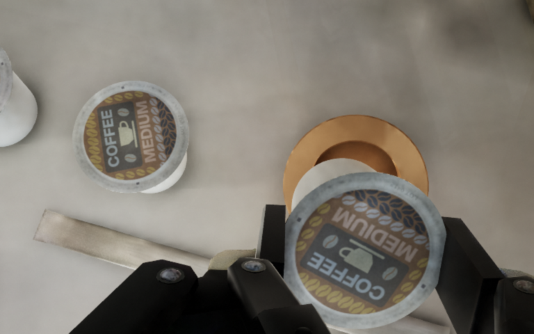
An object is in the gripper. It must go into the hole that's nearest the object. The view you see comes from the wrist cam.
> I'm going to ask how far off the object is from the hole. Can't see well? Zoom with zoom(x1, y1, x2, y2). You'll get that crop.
zoom(200, 80, 420, 300)
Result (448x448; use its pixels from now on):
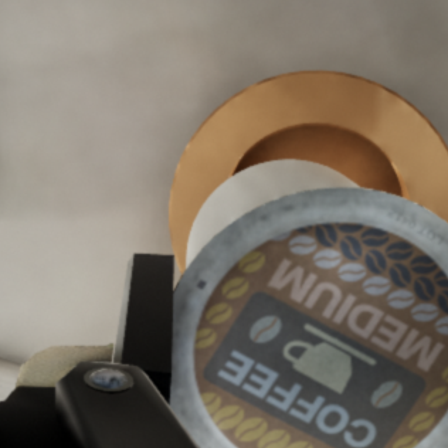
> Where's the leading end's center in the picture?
(284, 253)
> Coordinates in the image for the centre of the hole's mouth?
(314, 217)
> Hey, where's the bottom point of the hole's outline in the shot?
(312, 311)
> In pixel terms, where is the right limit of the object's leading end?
(382, 249)
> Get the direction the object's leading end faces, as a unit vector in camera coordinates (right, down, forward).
[-0.02, -0.26, 0.97]
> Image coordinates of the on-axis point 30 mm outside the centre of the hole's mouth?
(315, 236)
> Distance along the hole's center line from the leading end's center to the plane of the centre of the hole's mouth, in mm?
Hard to tell from nearly end-on: roughly 23 to 48 mm. A side view would settle it.
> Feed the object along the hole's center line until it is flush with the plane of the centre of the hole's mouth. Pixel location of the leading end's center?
(288, 228)
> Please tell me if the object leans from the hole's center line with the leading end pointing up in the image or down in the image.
Up
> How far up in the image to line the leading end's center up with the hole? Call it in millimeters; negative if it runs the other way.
2.5
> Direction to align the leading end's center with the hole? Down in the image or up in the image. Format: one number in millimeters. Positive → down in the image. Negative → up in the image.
-2.5
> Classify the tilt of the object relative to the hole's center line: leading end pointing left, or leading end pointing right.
Left
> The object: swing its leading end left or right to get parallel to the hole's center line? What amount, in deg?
Right, 10°
